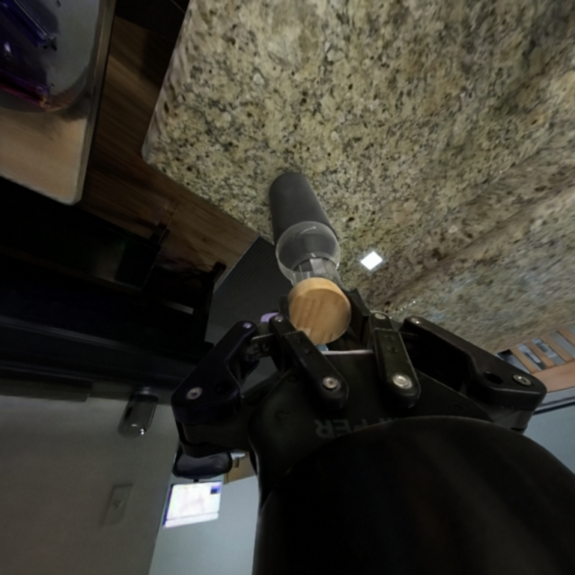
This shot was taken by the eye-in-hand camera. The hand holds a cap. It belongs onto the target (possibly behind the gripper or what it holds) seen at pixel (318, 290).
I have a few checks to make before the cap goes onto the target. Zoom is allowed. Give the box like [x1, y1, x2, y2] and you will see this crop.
[260, 250, 360, 350]
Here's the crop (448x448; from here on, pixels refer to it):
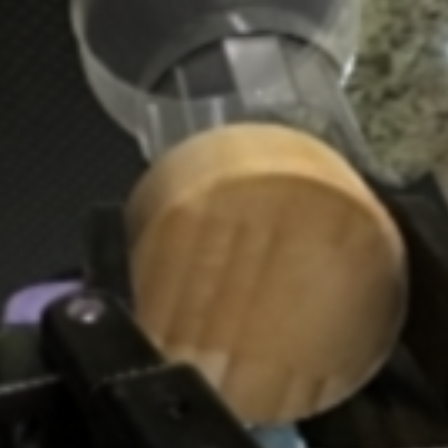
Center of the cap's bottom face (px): (244, 246)
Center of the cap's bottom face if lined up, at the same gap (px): (280, 239)
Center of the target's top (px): (263, 182)
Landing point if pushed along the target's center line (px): (229, 189)
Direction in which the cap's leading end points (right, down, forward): [-0.04, -0.33, 0.94]
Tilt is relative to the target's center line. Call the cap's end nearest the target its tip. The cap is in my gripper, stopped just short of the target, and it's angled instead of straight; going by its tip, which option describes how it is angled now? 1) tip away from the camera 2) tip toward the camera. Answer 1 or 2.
1
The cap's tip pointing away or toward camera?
away
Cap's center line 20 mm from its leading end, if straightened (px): (267, 333)
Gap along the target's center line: 15 mm
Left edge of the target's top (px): (160, 210)
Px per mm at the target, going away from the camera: 3.4
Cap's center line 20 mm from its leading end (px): (264, 295)
